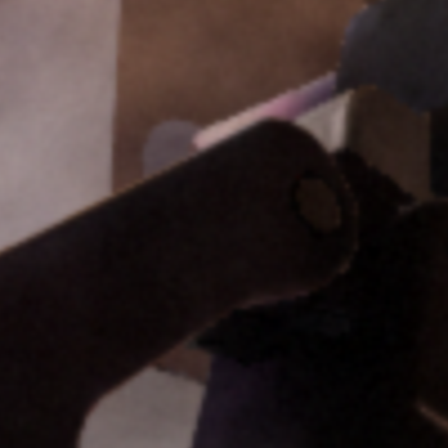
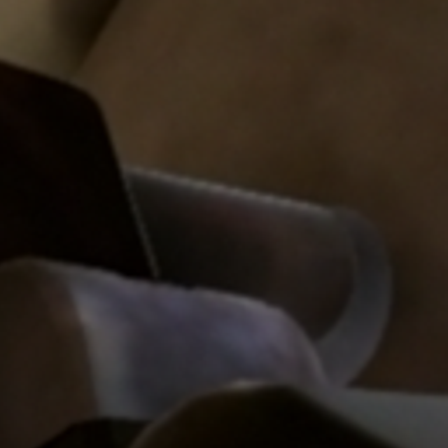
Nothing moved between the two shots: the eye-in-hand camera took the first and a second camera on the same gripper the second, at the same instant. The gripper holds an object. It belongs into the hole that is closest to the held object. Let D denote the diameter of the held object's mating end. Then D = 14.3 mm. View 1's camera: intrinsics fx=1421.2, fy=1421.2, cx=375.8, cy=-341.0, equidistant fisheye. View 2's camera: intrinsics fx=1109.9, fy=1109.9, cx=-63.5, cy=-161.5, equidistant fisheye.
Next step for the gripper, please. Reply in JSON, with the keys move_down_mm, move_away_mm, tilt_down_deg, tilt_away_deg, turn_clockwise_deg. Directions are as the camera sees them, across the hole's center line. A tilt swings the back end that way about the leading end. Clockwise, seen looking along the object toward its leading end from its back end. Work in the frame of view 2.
{"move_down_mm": 2.4, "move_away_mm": -0.1, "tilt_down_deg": -5, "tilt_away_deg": 6, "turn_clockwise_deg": 0}
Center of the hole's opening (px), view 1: (198, 187)
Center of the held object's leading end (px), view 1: (221, 178)
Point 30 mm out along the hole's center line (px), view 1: (361, 98)
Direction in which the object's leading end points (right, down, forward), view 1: [-0.72, 0.49, 0.49]
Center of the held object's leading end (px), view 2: (303, 276)
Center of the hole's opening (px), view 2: (314, 304)
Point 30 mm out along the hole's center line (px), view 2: (66, 240)
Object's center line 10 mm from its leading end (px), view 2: (233, 267)
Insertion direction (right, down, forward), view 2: [0.87, 0.39, 0.30]
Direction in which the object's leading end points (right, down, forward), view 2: [0.85, 0.33, 0.42]
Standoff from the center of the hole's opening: 2.4 mm
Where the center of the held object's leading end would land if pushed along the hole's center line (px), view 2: (320, 281)
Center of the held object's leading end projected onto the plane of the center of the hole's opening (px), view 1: (209, 184)
